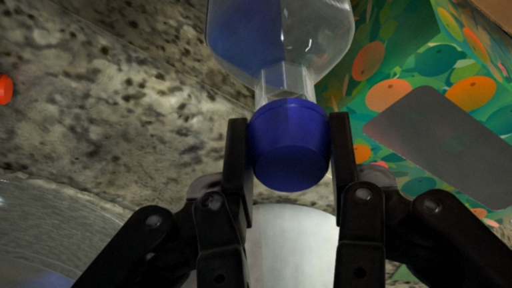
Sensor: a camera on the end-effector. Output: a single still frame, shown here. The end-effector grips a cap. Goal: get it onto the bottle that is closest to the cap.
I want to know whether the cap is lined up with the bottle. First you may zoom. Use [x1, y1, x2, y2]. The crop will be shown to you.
[150, 10, 360, 220]
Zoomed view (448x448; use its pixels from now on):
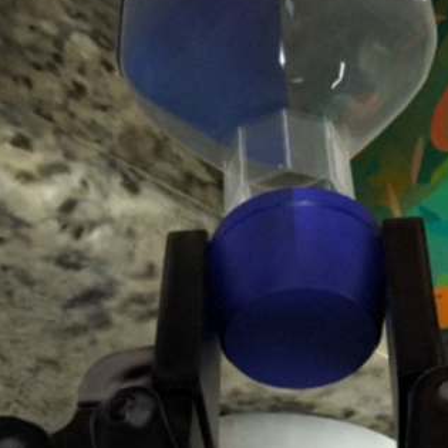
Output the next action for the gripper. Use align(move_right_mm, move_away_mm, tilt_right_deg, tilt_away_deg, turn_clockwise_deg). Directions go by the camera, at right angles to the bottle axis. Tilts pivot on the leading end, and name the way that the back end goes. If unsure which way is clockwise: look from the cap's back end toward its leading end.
align(-0.7, 10.1, 2, 4, 0)
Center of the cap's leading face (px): x=296, y=251
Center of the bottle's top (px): x=289, y=214
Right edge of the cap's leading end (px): x=386, y=245
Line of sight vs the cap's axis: 43°
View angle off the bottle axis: 45°
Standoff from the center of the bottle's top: 19.4 mm
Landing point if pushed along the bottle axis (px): x=290, y=177
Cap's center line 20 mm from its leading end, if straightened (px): x=304, y=339
